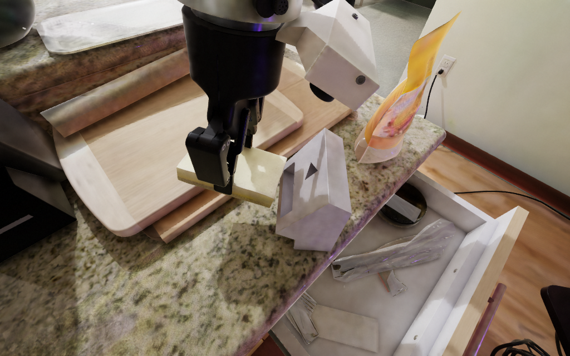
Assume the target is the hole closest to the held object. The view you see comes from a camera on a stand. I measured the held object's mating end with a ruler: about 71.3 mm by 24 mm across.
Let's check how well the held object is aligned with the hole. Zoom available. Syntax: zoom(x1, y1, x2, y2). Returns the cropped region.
zoom(210, 140, 320, 250)
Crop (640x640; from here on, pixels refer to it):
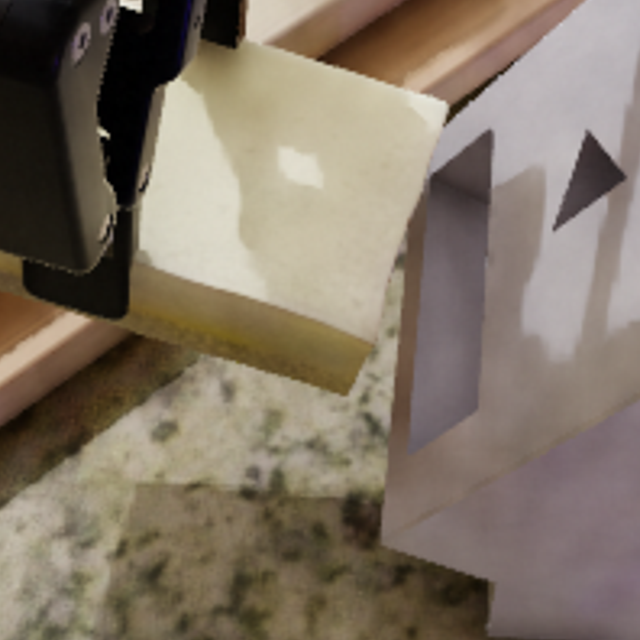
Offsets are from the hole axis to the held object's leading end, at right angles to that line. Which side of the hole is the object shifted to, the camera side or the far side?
The far side, 5.2 mm.
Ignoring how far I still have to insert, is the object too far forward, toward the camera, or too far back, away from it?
It's too far back.
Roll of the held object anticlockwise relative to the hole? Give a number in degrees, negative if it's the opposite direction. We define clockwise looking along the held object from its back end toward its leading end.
3.0
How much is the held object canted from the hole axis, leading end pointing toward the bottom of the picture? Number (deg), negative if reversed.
-6.5
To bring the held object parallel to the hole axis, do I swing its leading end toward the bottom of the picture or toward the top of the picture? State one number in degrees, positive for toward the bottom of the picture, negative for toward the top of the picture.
6.5
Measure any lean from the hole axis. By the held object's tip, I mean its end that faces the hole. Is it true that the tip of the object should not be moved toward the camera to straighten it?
Yes
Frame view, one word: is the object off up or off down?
up
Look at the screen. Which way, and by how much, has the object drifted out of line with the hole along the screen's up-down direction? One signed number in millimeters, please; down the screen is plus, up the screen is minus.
-3.2 mm
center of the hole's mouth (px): (452, 281)
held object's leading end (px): (406, 244)
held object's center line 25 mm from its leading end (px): (294, 208)
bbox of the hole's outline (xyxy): [406, 121, 494, 457]
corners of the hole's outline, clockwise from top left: (429, 177), (494, 121), (480, 411), (406, 457)
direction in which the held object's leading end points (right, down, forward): [0.95, 0.30, 0.02]
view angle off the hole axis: 63.0°
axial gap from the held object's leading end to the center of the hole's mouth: 11.0 mm
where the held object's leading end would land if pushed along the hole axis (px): (449, 263)
